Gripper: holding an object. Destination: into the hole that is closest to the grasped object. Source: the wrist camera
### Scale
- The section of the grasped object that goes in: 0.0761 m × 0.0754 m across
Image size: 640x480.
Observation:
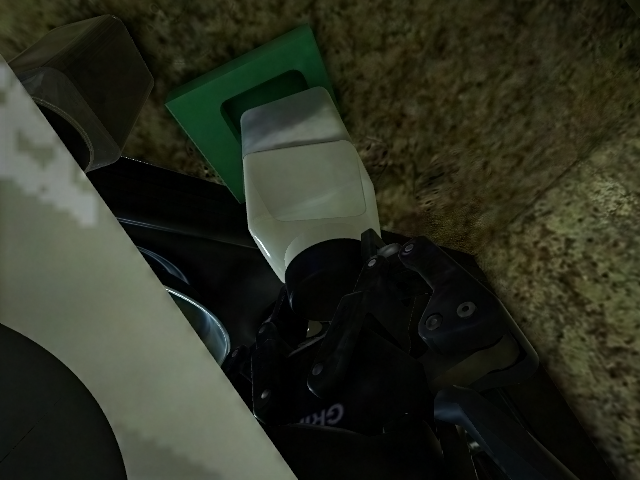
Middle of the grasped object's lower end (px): [293, 136]
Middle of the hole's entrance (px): [277, 126]
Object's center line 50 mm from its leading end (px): [303, 170]
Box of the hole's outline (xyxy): [214, 64, 331, 175]
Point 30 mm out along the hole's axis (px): [279, 143]
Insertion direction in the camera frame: [-0.16, -0.70, 0.69]
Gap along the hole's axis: 13.7 mm
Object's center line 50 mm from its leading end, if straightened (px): [301, 167]
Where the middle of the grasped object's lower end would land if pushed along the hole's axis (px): [292, 128]
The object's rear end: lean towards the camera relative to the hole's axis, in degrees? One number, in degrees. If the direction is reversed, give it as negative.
-3
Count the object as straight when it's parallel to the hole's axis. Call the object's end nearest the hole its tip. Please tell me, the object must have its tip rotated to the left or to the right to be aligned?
To the right.
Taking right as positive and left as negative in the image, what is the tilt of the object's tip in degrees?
-2°
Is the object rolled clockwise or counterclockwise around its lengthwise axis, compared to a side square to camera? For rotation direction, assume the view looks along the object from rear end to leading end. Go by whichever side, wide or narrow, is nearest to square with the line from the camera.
Counterclockwise
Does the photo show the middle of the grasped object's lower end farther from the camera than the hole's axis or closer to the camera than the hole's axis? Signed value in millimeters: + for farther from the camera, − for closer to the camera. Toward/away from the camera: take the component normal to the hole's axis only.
5.0
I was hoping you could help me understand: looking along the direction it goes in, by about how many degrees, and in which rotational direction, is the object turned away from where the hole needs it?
7° clockwise
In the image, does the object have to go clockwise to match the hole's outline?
No.
